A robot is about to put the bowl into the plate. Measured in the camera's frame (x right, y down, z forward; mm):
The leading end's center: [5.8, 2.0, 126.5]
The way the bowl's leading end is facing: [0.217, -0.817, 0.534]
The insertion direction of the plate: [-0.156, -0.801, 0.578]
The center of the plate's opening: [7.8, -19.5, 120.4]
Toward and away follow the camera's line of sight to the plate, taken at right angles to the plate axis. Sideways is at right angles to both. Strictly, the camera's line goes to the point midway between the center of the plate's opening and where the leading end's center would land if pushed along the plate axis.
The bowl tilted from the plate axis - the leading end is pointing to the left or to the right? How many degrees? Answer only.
Right, 22°

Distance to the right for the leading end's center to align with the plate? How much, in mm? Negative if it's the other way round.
7.5

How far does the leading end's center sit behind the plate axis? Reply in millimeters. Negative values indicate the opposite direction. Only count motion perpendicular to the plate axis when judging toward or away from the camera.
16.3
